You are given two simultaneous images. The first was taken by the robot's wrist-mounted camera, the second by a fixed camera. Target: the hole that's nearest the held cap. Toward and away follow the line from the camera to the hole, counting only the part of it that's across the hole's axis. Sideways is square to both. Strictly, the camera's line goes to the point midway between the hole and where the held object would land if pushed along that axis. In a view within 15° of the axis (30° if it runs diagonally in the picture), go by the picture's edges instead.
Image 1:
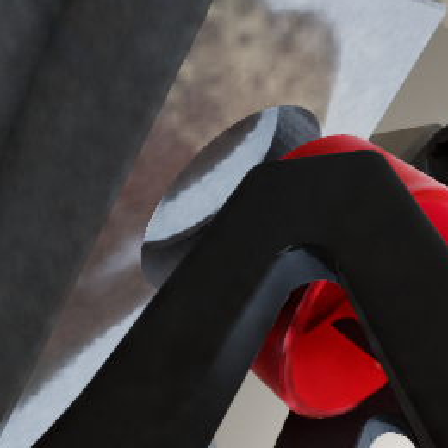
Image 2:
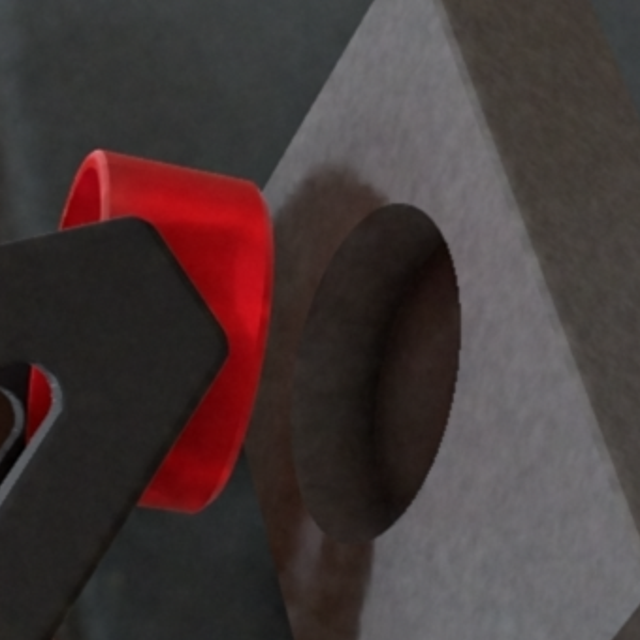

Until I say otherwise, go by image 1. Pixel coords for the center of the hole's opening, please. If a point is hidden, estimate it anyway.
(237,203)
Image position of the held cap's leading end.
(298,243)
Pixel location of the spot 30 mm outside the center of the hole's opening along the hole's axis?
(397,352)
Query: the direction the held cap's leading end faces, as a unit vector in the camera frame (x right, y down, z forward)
[-0.67, -0.49, 0.55]
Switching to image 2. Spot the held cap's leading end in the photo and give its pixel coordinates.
(229,348)
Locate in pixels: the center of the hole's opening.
(371,373)
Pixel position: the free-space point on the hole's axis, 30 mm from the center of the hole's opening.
(70,320)
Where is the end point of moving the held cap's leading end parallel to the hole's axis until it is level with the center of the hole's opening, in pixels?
(348,369)
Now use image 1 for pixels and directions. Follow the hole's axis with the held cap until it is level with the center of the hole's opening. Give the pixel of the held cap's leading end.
(233,184)
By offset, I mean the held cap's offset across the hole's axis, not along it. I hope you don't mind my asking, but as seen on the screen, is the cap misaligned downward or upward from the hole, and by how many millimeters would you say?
Upward, 1.6 mm
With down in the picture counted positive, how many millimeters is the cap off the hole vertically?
-1.6 mm
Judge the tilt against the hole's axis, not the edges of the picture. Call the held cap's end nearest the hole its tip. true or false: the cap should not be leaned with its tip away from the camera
true
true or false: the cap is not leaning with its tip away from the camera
false
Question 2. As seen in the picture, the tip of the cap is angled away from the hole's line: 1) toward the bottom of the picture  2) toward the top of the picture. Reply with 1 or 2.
1
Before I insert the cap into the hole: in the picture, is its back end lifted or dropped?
Lifted
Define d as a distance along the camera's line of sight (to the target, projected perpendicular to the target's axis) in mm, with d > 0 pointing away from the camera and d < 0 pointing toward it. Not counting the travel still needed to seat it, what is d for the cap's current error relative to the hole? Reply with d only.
-4.3
